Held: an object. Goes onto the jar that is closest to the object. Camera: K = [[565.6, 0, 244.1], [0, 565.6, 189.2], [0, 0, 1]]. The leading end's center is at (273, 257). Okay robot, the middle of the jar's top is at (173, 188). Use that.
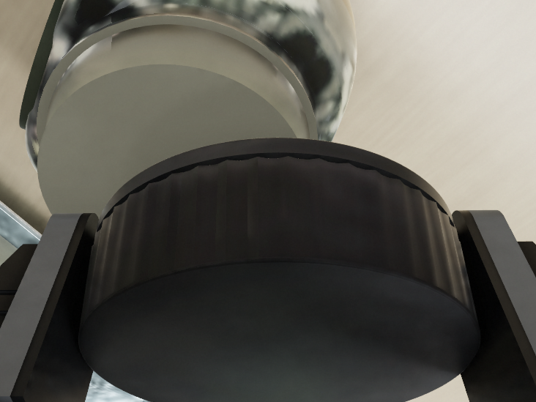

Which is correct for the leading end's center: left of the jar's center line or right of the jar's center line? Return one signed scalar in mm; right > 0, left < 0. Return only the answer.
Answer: 19.8
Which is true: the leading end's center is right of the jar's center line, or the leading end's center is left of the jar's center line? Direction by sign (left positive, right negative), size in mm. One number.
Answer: -19.8
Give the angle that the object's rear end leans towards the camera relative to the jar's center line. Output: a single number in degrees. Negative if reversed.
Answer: -13.8
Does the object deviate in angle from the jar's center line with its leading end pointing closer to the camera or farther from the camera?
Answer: closer
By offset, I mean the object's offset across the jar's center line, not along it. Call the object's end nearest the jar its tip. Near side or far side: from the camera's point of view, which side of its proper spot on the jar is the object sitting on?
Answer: Far side
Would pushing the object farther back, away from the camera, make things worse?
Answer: Yes
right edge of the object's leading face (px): (444, 264)
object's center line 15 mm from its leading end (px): (274, 334)
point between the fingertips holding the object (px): (272, 253)
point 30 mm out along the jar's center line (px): (156, 299)
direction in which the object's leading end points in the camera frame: [0.01, -0.78, 0.62]
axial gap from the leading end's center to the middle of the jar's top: 18.3 mm
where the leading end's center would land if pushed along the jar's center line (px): (269, 195)
